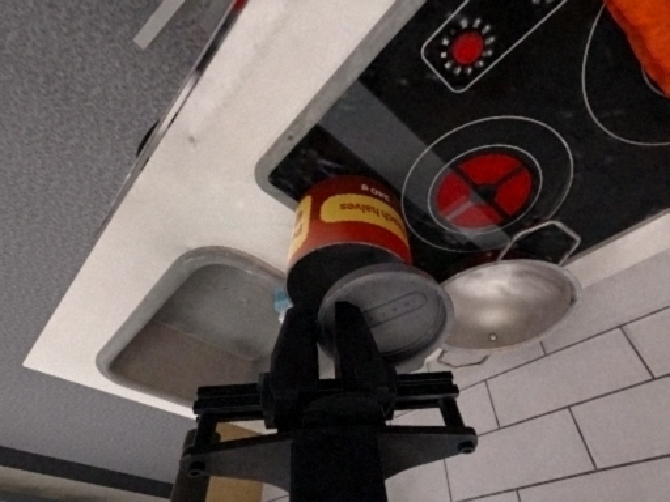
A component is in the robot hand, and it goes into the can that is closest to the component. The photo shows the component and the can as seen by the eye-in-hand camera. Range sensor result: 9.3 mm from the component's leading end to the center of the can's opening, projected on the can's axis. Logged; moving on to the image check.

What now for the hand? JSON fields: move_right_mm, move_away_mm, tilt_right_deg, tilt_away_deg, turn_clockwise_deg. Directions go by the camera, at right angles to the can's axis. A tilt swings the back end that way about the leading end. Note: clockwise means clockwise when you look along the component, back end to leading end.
{"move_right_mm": -15.1, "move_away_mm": -7.6, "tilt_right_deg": -6, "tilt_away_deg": 9, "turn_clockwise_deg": 0}
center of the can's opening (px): (349,289)
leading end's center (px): (381,312)
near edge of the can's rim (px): (345,243)
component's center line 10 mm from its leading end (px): (385,327)
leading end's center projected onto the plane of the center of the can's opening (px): (380,297)
